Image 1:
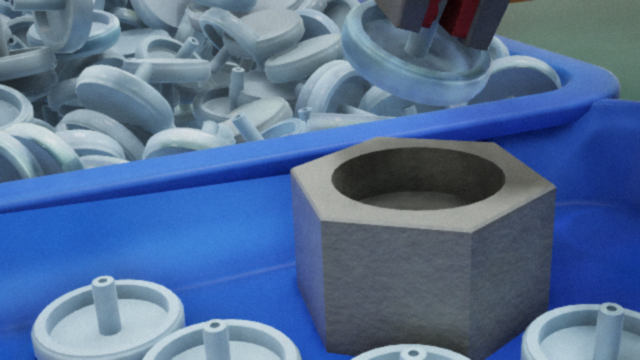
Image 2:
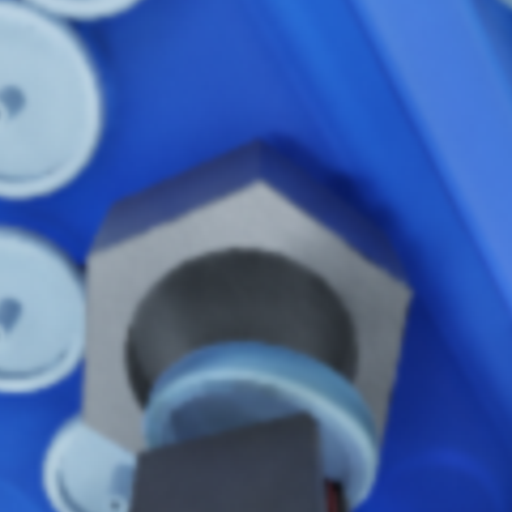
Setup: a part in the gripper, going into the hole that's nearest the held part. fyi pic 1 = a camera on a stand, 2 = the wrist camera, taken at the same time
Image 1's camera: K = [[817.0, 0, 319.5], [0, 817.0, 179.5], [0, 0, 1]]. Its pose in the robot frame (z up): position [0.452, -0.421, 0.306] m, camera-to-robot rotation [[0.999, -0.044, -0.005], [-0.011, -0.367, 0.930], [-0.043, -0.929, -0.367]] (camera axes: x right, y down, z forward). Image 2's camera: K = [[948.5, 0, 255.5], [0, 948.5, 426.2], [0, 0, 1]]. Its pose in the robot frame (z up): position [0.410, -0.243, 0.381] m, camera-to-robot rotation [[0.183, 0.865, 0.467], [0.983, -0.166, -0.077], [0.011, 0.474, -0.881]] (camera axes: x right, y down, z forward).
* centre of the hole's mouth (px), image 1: (417, 175)
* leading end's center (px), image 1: (410, 63)
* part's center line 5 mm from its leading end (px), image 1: (418, 43)
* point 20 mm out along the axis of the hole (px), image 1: (417, 86)
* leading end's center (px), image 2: (266, 422)
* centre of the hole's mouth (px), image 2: (241, 360)
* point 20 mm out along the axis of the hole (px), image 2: (241, 418)
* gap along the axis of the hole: 24.1 mm
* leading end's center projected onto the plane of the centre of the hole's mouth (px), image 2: (263, 351)
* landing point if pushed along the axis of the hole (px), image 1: (411, 170)
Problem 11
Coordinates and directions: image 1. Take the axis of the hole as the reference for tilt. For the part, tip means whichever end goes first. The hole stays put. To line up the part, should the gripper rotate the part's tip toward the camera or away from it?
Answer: Rotate the tip 15.7° toward the camera.
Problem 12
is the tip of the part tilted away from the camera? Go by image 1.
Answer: yes
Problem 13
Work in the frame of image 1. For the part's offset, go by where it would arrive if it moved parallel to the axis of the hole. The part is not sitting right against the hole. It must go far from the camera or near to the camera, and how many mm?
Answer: Near to the camera, by 3.5 mm.
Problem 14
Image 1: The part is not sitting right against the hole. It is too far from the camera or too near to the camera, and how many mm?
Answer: Too far from the camera, by 3.5 mm.
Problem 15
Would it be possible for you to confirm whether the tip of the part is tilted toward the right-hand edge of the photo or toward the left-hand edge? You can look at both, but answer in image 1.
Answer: It is tilted toward the left-hand edge.
